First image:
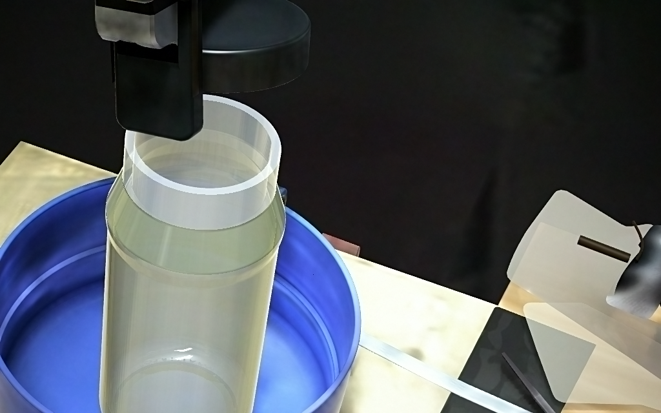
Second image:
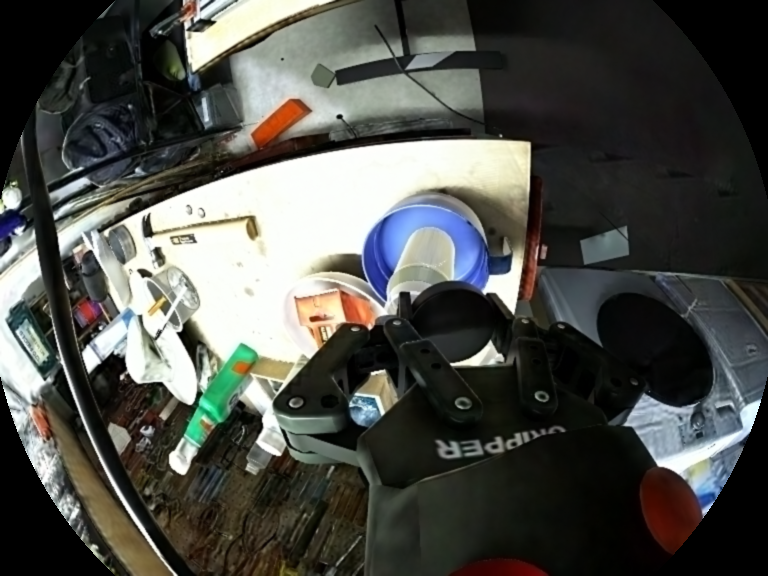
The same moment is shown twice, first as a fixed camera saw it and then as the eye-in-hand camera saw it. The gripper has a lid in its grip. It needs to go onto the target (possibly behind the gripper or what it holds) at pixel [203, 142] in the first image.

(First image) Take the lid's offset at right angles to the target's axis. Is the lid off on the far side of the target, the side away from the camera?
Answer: Yes

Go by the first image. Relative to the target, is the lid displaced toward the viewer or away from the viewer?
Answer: Away from the viewer

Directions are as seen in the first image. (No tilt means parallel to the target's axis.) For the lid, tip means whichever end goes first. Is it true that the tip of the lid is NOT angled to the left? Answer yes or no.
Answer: yes

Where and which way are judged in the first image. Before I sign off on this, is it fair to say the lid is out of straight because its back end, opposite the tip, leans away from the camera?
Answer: Yes

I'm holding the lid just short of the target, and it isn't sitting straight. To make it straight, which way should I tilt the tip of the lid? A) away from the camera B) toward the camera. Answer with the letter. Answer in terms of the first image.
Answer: A
